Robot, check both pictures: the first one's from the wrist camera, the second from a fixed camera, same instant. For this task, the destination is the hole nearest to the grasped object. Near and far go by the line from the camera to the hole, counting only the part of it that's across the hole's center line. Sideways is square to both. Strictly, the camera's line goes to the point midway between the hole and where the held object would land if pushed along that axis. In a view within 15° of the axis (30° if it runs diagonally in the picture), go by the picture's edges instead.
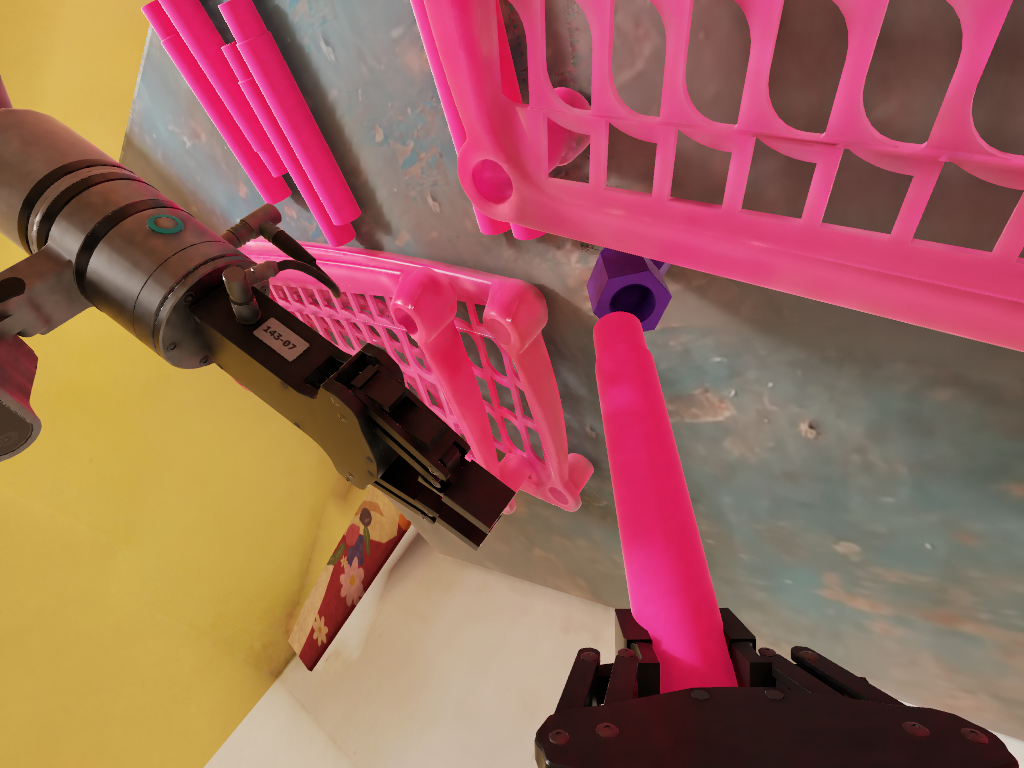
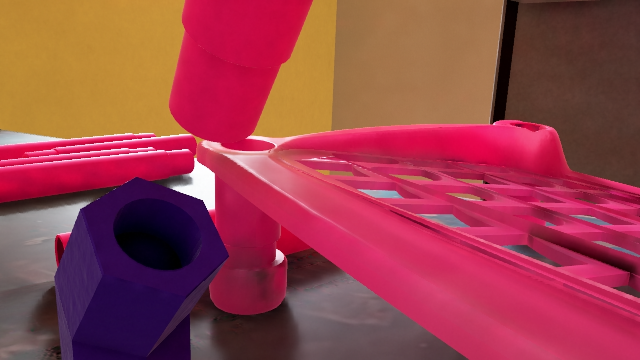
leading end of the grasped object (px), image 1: (616, 329)
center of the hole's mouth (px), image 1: (632, 305)
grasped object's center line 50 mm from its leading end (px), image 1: (632, 407)
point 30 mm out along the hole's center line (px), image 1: (643, 334)
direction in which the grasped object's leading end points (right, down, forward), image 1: [0.00, -0.70, 0.71]
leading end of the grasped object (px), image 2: (213, 114)
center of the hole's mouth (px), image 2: (159, 232)
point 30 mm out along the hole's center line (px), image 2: (200, 157)
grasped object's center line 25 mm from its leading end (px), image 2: (239, 30)
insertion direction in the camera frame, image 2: [-0.50, 0.66, 0.56]
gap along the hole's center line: 3.30 cm
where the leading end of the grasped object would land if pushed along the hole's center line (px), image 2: (170, 196)
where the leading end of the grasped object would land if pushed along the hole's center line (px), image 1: (607, 297)

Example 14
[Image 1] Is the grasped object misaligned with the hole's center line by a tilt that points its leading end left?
no

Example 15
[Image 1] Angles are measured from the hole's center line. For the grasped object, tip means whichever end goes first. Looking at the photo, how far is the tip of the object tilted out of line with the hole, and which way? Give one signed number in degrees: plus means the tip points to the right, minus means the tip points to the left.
4°

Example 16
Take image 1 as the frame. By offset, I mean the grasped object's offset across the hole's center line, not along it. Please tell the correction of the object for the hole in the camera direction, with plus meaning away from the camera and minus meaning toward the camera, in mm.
+9.6 mm

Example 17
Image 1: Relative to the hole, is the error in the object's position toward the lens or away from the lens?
Toward the lens

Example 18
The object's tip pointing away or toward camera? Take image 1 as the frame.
toward

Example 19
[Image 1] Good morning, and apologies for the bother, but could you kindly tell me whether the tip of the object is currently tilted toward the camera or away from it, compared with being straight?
Toward
